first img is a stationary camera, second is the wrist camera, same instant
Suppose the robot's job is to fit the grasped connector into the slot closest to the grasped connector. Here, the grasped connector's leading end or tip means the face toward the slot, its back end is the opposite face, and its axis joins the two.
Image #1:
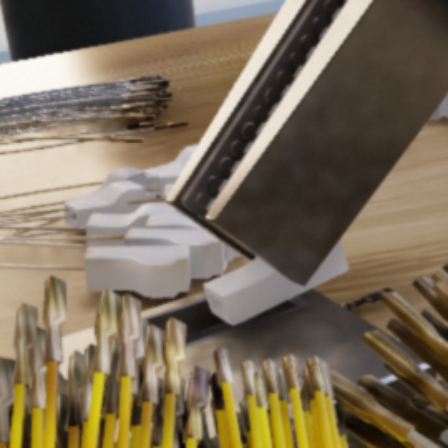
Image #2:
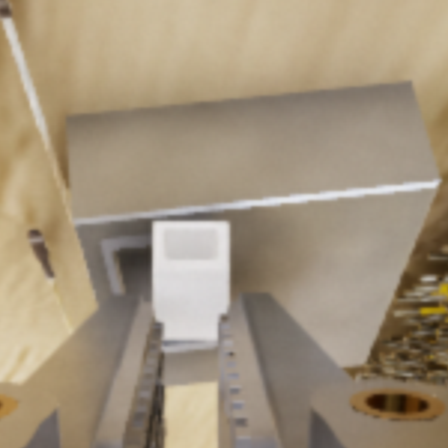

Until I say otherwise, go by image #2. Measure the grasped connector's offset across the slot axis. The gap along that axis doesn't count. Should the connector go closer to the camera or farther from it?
Farther

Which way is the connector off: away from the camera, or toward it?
toward

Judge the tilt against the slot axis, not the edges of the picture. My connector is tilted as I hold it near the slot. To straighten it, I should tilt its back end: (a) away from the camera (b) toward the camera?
b

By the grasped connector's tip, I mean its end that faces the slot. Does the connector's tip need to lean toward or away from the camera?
It needs to lean away from the camera.

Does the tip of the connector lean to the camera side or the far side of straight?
It leans to the camera side, by 8°.

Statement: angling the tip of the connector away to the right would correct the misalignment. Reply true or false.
false

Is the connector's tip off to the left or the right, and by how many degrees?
The right, 6°

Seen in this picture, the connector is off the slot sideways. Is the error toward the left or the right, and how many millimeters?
Toward the right, 4.4 mm

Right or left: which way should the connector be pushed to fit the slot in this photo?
It should be pushed to the left.
